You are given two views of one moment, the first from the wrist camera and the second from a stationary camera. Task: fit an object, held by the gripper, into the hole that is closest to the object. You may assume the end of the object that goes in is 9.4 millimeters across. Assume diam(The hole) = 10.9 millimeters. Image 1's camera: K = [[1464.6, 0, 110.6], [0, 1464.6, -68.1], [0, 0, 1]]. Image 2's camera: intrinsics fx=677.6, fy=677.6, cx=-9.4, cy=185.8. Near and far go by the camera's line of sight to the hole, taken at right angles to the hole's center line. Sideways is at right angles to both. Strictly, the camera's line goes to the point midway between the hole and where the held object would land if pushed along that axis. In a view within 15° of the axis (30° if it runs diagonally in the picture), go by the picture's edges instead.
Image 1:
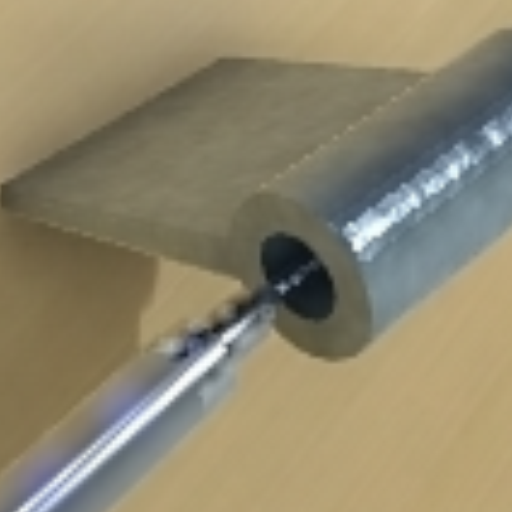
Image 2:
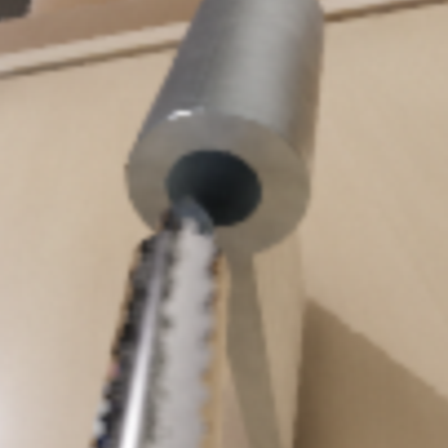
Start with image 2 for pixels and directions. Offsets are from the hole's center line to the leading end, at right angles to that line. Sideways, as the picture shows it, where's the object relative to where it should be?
Too far left
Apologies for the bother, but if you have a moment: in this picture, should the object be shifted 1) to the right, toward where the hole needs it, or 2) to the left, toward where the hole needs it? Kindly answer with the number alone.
1
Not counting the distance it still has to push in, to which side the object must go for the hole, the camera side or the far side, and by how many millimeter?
To the far side, 1.1 mm.
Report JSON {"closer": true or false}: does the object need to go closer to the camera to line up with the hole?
{"closer": false}
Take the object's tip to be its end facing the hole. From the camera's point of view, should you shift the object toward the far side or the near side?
The far side
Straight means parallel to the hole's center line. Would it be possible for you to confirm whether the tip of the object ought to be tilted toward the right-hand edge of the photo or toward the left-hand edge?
It ought to be tilted toward the right-hand edge.
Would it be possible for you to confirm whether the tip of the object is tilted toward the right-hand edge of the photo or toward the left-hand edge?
It is tilted toward the left-hand edge.
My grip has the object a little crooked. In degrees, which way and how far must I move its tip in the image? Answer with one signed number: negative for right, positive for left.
-5°
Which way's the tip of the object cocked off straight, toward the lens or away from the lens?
Away
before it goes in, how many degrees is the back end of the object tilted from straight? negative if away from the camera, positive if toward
+3°
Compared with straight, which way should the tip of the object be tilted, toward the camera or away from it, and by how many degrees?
Toward the camera, 3°
